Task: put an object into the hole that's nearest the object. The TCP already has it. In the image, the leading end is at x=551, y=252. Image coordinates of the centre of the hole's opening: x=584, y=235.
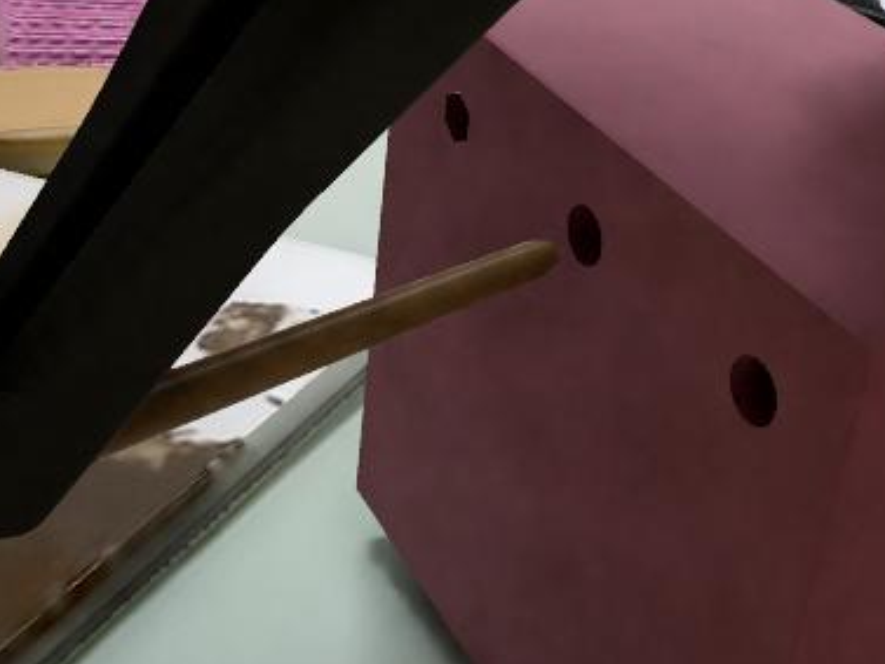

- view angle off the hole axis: 59°
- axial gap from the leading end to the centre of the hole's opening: 5 mm
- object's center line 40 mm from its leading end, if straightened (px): x=140, y=342
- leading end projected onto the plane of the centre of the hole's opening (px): x=593, y=243
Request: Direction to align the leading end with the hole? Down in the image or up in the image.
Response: up
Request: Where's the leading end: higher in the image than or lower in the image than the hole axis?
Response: lower
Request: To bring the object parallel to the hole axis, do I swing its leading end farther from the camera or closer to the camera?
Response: farther
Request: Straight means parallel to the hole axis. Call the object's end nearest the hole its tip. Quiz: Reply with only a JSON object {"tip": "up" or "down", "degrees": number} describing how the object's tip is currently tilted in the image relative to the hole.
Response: {"tip": "up", "degrees": 8}
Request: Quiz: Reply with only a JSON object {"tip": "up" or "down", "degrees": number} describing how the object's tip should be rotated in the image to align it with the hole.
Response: {"tip": "down", "degrees": 8}
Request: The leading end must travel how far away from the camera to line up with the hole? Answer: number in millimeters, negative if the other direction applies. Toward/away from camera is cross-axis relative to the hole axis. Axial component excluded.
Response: 1
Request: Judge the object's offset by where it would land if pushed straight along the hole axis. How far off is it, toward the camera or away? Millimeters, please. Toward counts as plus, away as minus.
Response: +1 mm
